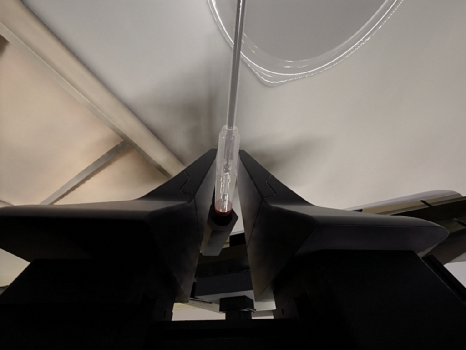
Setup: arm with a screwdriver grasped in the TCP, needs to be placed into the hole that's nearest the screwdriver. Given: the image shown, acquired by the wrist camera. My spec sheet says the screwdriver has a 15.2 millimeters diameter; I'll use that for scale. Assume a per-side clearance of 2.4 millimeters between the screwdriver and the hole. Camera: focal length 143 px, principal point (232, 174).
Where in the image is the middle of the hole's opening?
(221, 215)
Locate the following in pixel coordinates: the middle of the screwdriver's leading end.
(222, 210)
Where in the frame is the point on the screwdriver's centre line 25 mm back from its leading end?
(224, 192)
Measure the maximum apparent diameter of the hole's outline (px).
22
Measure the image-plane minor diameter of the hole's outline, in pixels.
19
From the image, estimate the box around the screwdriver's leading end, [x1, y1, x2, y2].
[216, 205, 229, 216]
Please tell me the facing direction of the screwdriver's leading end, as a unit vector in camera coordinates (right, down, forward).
[-0.10, 0.76, 0.65]
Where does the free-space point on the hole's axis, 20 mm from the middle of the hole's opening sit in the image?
(226, 202)
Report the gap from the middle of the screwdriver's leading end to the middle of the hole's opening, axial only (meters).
0.0027
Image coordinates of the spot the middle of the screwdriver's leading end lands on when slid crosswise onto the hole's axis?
(222, 214)
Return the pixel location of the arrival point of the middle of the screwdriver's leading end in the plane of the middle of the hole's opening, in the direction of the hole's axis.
(222, 212)
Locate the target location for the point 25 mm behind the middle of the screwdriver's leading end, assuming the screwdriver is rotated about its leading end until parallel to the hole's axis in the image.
(230, 192)
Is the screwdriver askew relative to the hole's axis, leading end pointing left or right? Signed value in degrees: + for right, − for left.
9.6
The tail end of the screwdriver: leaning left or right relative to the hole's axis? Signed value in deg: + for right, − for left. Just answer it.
-9.6
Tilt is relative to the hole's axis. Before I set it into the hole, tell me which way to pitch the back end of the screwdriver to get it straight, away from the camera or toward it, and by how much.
Away from the camera by 2.7°
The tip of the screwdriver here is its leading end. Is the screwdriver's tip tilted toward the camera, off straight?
No.
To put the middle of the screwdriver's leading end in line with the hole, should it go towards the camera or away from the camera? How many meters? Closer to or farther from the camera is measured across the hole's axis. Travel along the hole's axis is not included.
0.0034 m towards
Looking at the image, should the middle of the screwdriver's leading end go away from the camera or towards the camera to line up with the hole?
Towards
